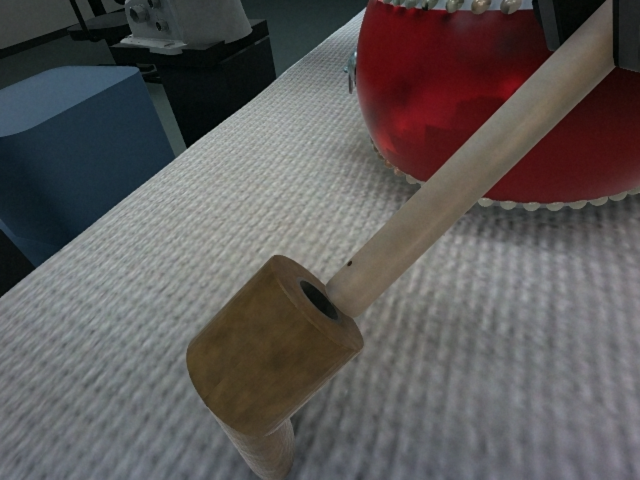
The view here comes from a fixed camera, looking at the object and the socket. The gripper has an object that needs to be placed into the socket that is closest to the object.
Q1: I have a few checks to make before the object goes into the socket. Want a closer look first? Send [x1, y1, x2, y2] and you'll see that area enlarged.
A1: [250, 170, 440, 360]
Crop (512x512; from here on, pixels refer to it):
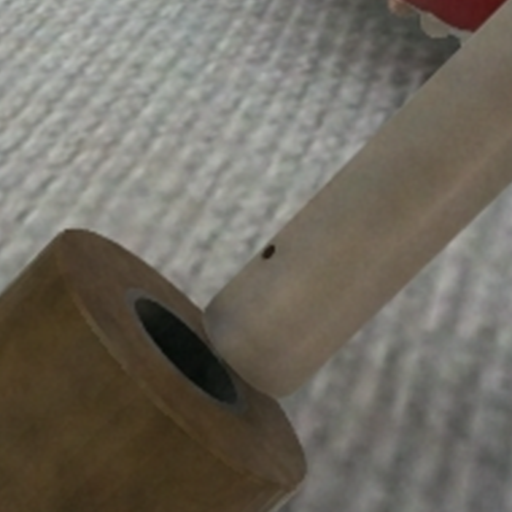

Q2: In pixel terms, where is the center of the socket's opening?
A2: (186, 349)

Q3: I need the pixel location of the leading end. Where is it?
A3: (238, 360)

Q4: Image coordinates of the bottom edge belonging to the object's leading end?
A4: (280, 403)

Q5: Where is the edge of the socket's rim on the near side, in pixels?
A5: (170, 361)

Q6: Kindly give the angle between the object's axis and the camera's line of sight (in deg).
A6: 77 deg

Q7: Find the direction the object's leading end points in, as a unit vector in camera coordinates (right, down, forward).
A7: [-0.69, 0.71, 0.15]

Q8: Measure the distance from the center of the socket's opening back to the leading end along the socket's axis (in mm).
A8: 2 mm

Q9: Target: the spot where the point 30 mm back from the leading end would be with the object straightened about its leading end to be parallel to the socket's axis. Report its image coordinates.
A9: (411, 192)

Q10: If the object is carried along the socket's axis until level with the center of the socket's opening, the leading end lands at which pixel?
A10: (226, 372)

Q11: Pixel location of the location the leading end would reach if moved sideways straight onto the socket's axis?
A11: (198, 336)

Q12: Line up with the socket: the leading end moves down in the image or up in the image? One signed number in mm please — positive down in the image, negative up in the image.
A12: -5

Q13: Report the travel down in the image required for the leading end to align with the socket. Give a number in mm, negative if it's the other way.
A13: -5

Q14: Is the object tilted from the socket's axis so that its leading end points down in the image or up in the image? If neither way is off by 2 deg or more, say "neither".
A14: neither

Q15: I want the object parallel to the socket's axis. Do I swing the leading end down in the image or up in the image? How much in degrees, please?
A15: Up, 1 deg

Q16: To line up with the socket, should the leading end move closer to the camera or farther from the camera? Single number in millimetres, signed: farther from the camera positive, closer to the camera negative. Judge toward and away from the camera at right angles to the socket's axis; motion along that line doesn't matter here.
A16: -6
